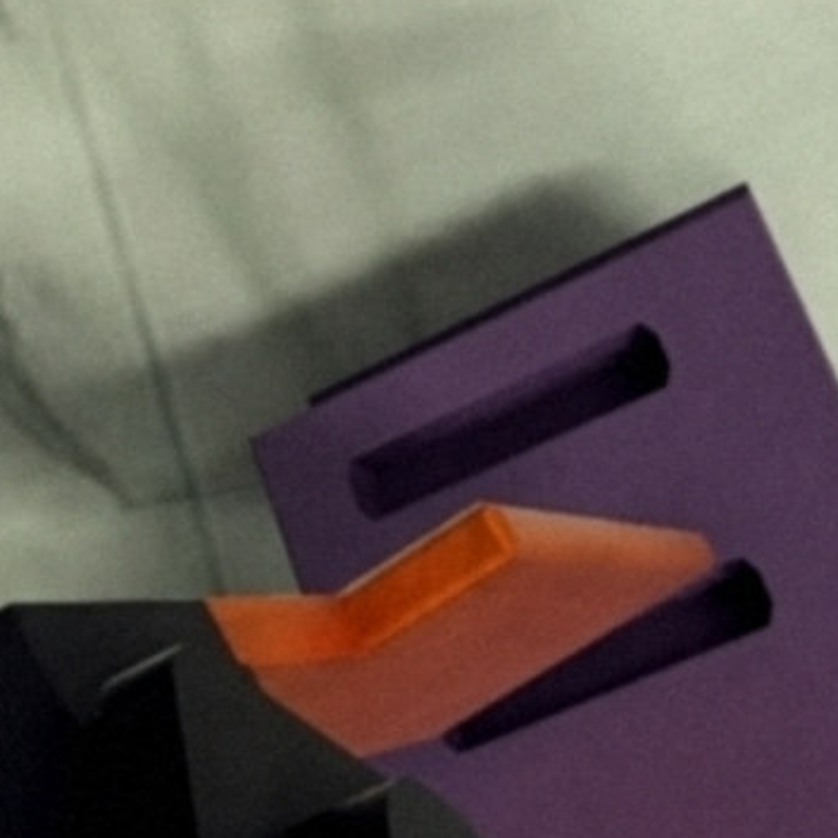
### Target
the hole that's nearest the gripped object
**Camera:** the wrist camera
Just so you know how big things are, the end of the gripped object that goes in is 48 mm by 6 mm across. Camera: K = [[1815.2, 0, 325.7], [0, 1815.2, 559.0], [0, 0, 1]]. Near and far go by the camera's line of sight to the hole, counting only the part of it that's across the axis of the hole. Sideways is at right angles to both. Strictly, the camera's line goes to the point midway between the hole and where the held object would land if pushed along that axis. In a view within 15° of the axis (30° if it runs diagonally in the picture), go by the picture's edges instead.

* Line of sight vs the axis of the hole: 16 deg
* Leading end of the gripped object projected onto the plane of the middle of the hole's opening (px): (594, 655)
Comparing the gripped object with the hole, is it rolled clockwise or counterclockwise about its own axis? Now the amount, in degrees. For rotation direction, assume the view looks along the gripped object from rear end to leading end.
Counterclockwise, 8 deg
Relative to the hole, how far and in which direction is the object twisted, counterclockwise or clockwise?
It's twisted 8° counterclockwise.
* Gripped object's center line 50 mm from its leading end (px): (449, 650)
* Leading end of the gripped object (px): (559, 637)
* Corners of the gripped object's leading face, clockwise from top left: (406, 705), (697, 525), (721, 564), (427, 742)
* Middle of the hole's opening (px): (596, 657)
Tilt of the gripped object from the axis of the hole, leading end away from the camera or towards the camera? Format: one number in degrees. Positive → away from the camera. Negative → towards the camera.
5
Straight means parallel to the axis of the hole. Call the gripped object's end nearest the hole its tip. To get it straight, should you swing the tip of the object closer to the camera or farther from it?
closer
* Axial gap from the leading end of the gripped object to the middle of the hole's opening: 20.0 mm
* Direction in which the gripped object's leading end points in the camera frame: [0.36, 0.01, 0.93]
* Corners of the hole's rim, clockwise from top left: (424, 691), (750, 551), (780, 620), (448, 758)
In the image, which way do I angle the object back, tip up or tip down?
Tip down
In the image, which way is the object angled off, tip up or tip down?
Tip up
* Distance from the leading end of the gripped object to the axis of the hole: 0.4 mm
